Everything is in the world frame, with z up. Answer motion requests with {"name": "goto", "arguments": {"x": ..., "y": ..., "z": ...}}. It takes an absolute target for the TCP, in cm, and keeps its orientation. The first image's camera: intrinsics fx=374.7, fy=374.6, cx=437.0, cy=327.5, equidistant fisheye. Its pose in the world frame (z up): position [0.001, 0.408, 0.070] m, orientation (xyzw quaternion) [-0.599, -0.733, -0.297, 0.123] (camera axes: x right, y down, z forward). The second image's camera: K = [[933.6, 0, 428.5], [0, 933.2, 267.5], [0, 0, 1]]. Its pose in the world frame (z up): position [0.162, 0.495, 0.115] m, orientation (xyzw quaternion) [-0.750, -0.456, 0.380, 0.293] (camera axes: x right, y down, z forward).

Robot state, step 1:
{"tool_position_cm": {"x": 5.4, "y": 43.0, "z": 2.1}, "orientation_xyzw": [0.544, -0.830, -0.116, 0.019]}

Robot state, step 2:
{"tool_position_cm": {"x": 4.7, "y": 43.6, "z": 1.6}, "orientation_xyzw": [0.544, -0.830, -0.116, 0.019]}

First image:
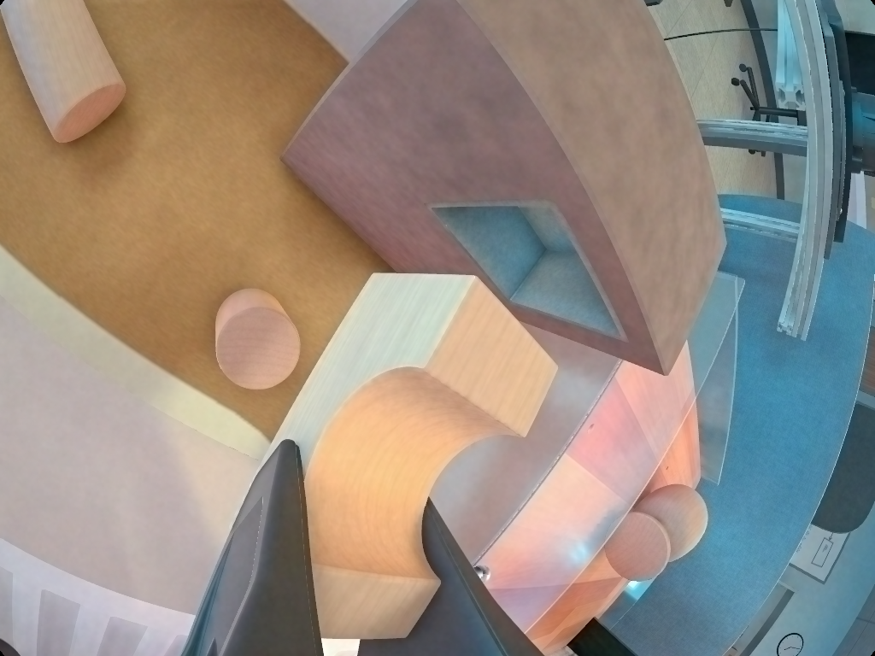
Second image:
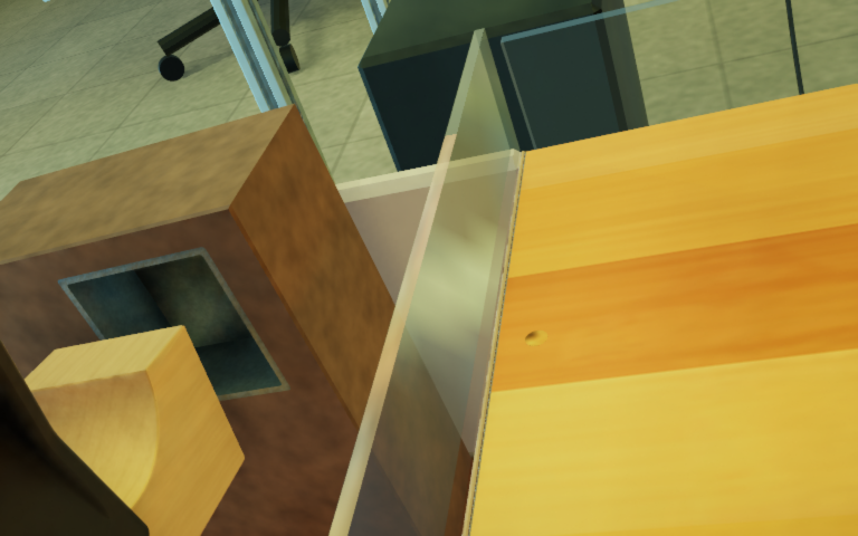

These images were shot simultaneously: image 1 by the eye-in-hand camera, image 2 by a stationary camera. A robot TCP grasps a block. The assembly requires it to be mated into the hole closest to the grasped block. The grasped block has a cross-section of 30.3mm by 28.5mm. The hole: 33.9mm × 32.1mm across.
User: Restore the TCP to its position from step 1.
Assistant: {"name": "goto", "arguments": {"x": 5.4, "y": 43.0, "z": 2.1}}
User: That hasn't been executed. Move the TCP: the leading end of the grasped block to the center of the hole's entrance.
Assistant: {"name": "goto", "arguments": {"x": 3.5, "y": 44.4, "z": 2.0}}
